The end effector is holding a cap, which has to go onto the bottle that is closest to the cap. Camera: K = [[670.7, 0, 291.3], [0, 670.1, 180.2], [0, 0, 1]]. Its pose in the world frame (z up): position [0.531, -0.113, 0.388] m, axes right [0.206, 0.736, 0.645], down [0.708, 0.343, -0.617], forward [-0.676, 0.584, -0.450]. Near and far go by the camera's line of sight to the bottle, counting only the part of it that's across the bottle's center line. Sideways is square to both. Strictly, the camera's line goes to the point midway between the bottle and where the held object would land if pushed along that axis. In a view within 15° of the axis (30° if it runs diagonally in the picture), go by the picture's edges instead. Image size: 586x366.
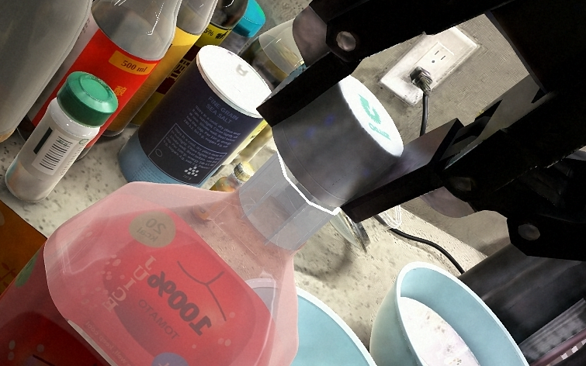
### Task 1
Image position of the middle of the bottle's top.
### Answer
(312, 178)
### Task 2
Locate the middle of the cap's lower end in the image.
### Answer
(310, 160)
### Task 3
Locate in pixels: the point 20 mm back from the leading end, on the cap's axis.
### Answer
(362, 120)
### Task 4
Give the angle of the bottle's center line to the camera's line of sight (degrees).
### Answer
64.6°
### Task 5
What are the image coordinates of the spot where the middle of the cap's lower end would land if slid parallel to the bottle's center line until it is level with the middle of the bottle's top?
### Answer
(299, 170)
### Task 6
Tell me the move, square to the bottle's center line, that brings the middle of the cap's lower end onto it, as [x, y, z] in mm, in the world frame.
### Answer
[1.3, 4.8, 0.0]
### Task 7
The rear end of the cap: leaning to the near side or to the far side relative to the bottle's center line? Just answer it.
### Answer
Far side
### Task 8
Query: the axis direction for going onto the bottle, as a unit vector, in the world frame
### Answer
[0.00, 0.00, -1.00]
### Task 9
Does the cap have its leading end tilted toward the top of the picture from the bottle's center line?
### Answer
Yes
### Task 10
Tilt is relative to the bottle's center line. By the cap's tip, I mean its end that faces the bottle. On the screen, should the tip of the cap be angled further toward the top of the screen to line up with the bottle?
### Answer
No
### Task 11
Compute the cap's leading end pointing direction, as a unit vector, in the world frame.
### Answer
[-0.05, -0.10, -0.99]
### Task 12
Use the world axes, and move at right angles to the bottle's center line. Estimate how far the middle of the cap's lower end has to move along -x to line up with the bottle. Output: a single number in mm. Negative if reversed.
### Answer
-1.3
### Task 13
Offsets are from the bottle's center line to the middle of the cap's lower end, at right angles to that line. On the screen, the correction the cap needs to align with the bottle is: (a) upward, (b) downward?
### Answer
(b) downward
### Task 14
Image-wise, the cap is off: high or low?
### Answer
High
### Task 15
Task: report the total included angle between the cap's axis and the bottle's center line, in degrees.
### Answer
6.7°
